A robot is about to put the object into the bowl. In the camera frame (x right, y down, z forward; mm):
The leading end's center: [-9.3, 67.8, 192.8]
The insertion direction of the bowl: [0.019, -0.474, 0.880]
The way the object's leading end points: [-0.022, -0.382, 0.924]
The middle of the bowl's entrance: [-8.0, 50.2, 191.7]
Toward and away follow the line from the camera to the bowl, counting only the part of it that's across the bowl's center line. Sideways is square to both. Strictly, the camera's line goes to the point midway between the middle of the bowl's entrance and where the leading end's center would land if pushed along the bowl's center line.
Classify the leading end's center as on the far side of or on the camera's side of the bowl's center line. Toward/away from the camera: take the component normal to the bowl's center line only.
Far side
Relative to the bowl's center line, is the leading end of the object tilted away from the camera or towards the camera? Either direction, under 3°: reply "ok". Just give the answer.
Away
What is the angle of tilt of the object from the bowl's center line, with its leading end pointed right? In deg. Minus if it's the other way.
-2
